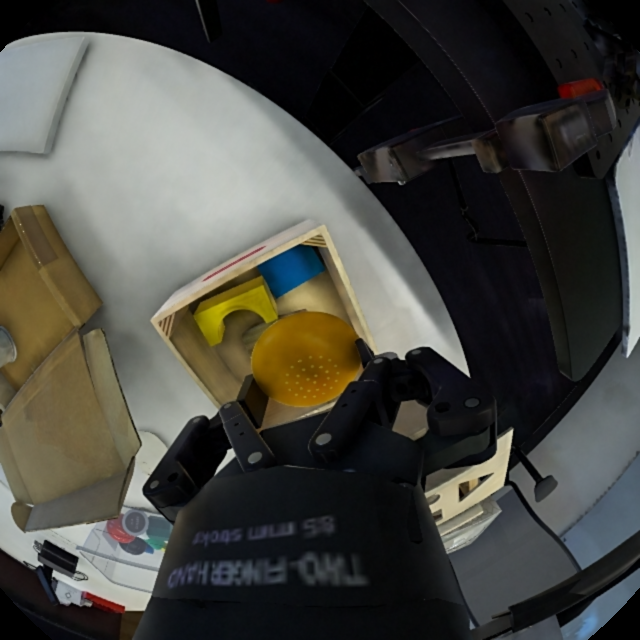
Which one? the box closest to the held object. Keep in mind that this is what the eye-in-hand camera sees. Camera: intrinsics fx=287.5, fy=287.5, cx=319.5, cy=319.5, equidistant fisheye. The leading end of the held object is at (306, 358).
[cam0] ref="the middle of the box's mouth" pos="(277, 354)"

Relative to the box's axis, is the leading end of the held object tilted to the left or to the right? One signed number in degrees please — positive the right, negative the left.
-2

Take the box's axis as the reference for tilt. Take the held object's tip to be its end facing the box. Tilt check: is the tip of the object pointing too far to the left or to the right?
left

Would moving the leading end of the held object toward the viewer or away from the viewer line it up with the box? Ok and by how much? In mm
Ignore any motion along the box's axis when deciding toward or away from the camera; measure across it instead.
Away, 1.8 mm

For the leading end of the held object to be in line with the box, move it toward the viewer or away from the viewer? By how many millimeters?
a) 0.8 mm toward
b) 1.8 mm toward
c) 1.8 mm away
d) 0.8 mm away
c

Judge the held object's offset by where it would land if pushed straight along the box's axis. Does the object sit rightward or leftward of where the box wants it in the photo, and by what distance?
Rightward, 18.4 mm

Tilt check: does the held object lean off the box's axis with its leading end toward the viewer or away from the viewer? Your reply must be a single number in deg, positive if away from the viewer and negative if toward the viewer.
-6

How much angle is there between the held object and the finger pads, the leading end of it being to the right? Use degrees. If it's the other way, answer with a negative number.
-7

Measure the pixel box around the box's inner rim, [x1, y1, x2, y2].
[156, 232, 383, 438]

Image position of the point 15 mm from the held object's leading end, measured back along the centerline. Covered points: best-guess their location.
(310, 372)

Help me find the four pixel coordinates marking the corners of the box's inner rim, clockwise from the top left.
(156, 322), (321, 232), (383, 377), (249, 438)

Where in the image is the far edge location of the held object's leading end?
(312, 395)

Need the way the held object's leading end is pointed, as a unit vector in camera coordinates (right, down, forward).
[-0.22, -0.47, 0.85]

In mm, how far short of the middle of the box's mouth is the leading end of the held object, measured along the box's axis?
15.0 mm

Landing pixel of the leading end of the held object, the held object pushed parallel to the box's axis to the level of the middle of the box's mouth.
(303, 347)
